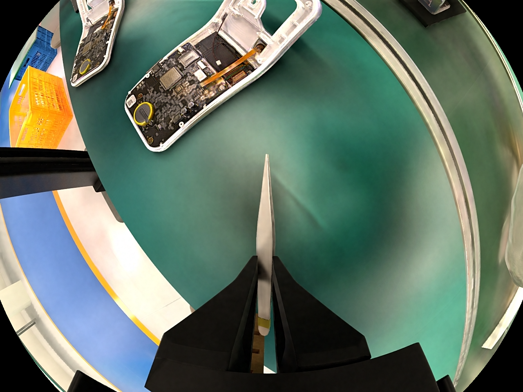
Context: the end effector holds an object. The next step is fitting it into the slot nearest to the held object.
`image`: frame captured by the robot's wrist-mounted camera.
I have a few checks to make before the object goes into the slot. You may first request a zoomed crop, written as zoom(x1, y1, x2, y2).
zoom(200, 290, 300, 390)
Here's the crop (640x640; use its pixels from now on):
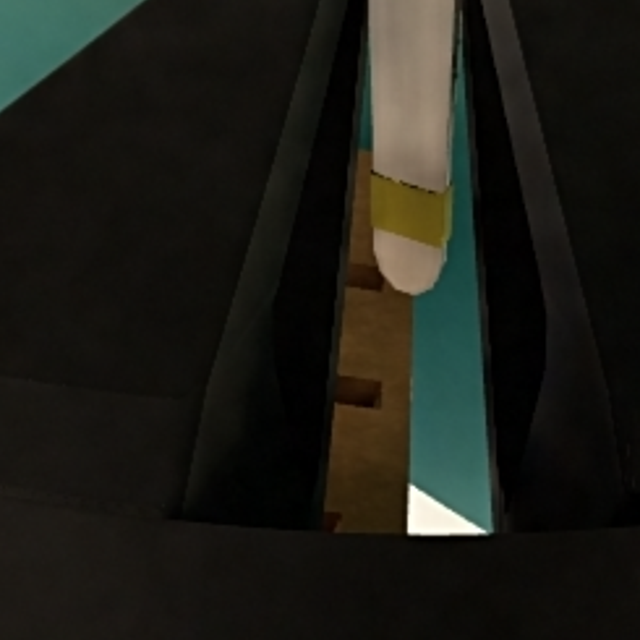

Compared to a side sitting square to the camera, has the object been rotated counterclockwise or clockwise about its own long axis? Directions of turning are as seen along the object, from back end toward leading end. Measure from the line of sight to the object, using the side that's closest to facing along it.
clockwise

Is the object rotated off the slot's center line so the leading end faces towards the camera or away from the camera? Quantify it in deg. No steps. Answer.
4° away

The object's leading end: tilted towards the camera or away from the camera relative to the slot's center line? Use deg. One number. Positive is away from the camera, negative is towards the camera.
4

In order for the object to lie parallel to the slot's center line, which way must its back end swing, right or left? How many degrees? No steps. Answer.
11° right

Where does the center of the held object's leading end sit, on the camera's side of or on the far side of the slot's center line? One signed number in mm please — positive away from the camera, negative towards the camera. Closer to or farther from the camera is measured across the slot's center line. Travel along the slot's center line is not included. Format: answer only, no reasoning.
5.5

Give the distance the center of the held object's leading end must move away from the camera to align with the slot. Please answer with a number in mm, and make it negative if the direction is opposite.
-5.5

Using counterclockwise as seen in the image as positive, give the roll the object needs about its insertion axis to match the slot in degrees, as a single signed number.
23

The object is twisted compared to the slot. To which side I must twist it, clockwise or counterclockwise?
Counterclockwise
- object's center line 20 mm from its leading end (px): (410, 170)
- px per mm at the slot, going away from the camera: 6.0
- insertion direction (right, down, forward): [-0.20, 0.97, 0.12]
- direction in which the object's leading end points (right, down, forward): [0.00, 0.99, 0.14]
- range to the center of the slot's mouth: 16.5 cm
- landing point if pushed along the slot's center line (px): (379, 367)
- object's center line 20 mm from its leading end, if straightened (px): (447, 171)
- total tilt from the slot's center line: 12°
